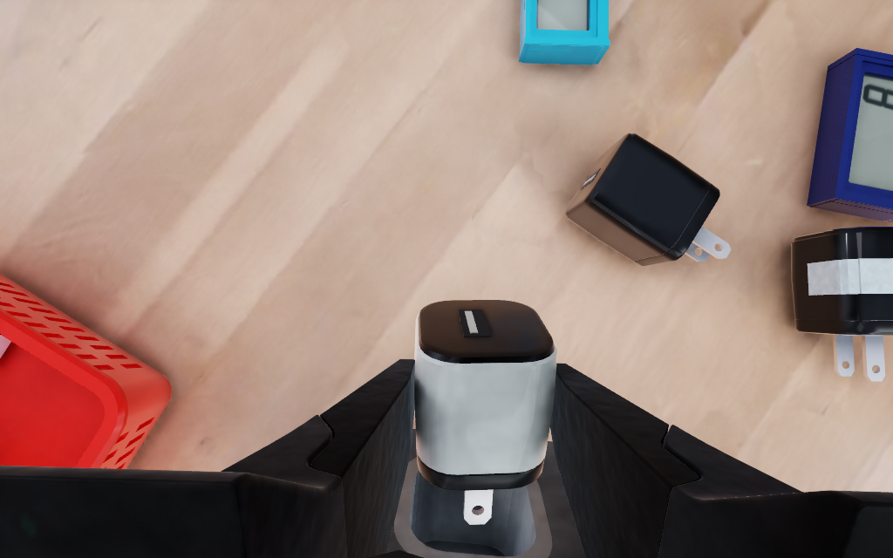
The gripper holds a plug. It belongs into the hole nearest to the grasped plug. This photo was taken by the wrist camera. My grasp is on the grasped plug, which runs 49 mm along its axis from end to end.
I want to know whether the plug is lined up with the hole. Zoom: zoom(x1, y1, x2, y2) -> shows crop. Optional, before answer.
zoom(300, 138, 720, 558)
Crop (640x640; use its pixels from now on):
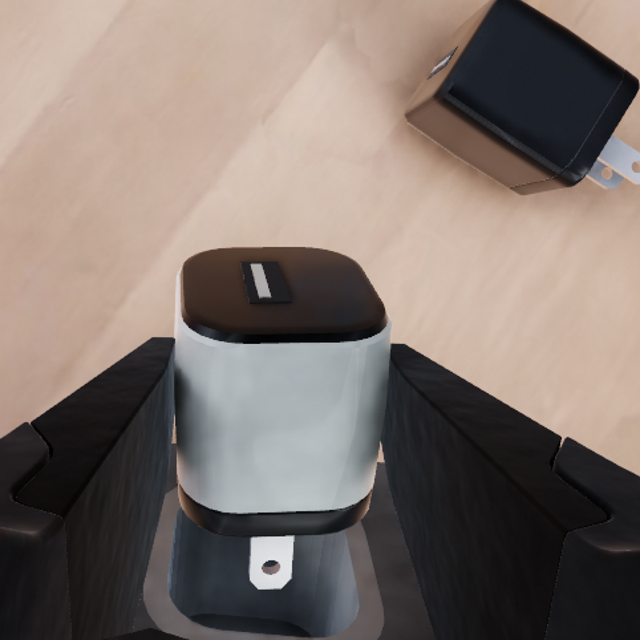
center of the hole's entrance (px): (261, 556)
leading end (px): (264, 553)
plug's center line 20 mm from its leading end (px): (269, 452)
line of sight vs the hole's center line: 49 degrees
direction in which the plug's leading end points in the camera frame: [-0.02, 0.94, 0.34]
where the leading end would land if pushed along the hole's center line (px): (259, 588)
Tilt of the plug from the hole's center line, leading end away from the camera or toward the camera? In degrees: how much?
5 degrees away
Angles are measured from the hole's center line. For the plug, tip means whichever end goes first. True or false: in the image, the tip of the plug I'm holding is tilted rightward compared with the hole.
True
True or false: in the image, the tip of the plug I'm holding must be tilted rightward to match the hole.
False
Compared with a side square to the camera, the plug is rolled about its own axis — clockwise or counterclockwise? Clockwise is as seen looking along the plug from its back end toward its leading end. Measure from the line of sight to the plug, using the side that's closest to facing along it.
counterclockwise
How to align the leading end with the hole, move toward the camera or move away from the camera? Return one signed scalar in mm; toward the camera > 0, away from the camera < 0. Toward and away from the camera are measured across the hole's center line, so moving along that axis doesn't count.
-7.4
